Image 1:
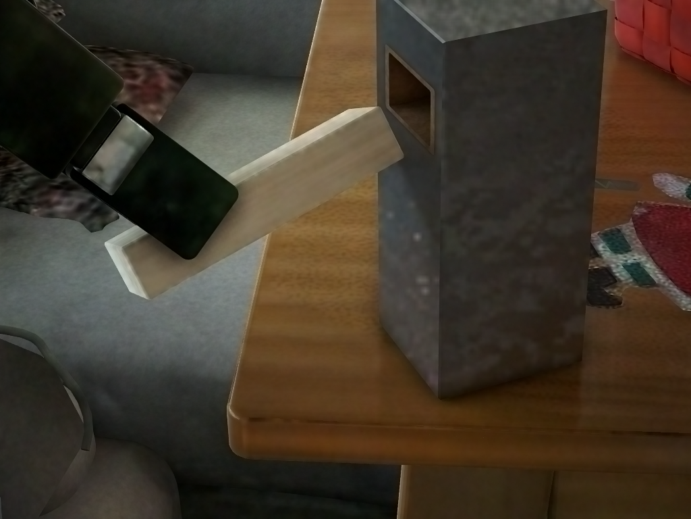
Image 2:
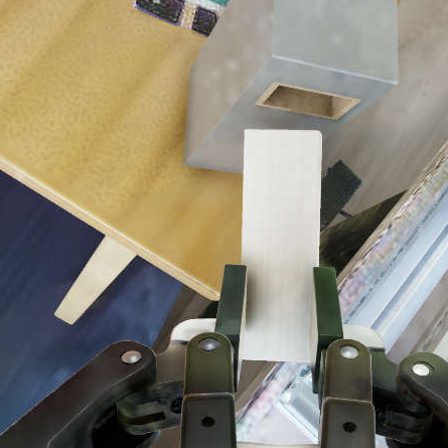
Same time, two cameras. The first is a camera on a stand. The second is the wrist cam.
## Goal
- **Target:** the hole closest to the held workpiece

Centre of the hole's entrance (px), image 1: [409, 98]
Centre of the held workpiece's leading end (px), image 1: [377, 132]
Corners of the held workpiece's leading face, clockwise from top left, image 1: [349, 108], [380, 105], [405, 157], [373, 157]
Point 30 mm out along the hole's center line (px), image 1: [300, 121]
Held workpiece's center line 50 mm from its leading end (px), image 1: [211, 223]
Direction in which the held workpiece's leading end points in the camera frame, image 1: [0.84, -0.48, 0.25]
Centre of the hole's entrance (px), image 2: [307, 102]
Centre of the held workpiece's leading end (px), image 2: [284, 131]
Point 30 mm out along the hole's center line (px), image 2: [305, 191]
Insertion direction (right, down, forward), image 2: [0.02, -0.97, 0.25]
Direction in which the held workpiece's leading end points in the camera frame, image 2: [0.03, -1.00, -0.03]
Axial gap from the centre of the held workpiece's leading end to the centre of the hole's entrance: 7 mm
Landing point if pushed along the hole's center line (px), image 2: [285, 110]
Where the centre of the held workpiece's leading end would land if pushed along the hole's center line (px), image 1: [403, 126]

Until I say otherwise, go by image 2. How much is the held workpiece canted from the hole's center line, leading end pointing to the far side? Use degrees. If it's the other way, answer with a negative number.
-16

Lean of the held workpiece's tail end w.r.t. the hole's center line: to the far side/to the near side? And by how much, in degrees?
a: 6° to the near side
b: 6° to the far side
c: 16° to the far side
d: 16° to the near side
c

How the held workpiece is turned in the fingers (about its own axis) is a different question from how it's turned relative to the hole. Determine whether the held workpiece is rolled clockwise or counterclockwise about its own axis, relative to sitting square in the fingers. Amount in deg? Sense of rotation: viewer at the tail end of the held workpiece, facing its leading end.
Counterclockwise, 8°

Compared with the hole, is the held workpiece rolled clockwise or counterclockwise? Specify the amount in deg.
Counterclockwise, 27°

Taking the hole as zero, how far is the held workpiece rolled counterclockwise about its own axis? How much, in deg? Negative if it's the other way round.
27

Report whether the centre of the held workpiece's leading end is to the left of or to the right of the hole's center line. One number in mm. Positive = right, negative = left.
-7

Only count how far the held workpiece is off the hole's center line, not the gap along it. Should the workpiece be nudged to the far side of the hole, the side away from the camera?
No

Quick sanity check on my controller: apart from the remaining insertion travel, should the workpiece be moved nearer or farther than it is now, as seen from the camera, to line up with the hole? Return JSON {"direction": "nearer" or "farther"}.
{"direction": "nearer"}

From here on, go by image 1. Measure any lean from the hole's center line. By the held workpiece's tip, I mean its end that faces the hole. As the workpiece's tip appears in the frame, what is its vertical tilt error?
Tip tilted up
